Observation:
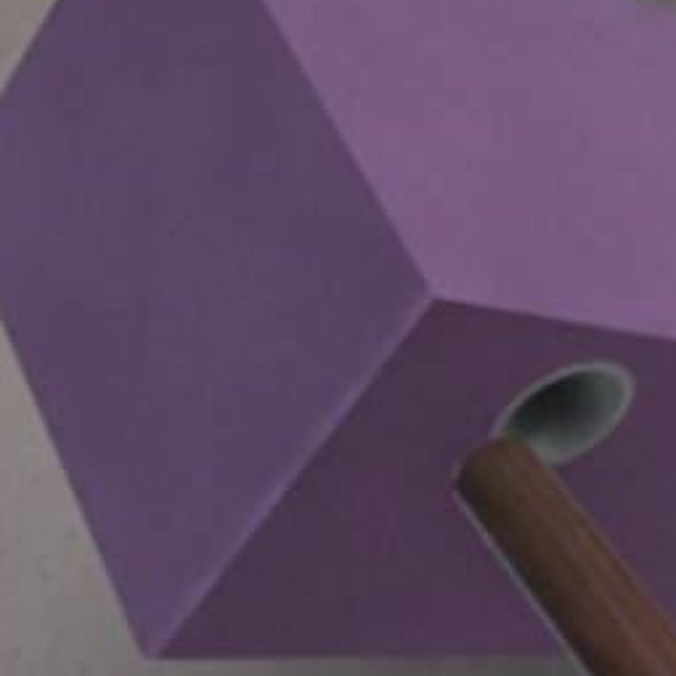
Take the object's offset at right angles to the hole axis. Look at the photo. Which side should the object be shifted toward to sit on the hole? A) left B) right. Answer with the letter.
B
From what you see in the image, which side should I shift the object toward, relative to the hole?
The right
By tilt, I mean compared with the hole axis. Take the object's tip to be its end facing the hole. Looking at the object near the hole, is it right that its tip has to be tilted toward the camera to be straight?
No
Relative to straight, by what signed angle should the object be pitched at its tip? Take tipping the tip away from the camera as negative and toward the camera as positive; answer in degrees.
-9°
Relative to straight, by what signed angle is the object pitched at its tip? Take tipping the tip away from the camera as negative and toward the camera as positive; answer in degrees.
+9°
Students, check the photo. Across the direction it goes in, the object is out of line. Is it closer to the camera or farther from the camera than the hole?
Closer
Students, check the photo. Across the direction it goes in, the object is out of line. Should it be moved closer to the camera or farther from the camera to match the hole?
Farther
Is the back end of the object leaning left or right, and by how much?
Right, 7°
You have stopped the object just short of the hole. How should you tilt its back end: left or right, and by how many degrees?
Left, 7°
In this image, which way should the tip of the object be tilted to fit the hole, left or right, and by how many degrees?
Right, 7 degrees
